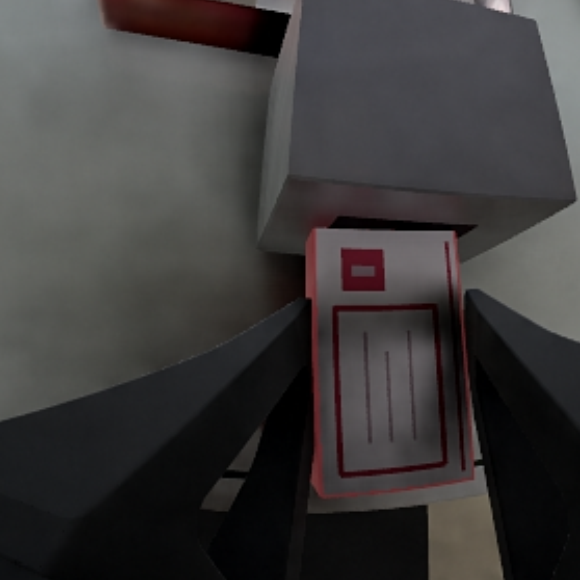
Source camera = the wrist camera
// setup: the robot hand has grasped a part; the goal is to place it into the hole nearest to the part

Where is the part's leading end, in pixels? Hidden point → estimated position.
(379, 236)

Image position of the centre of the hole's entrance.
(401, 230)

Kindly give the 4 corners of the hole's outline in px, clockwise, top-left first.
(339, 215), (479, 225), (452, 241), (323, 233)

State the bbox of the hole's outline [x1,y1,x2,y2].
[323, 215, 479, 241]

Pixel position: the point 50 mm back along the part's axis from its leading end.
(391, 471)

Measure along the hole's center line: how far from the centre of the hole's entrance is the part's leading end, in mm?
1.5 mm

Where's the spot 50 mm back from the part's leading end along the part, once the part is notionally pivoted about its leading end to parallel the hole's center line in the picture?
(386, 473)

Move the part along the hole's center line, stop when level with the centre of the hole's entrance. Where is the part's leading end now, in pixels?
(379, 230)

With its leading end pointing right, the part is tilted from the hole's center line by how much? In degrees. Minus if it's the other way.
-1.1

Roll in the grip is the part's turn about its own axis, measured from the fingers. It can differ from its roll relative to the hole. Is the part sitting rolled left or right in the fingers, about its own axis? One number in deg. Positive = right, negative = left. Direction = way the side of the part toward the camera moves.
18.3

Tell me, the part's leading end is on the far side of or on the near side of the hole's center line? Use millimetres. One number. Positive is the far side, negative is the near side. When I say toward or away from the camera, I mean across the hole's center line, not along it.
-0.9

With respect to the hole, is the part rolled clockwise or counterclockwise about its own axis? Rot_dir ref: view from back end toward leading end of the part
counterclockwise

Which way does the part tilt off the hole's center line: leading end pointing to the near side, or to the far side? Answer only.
near side
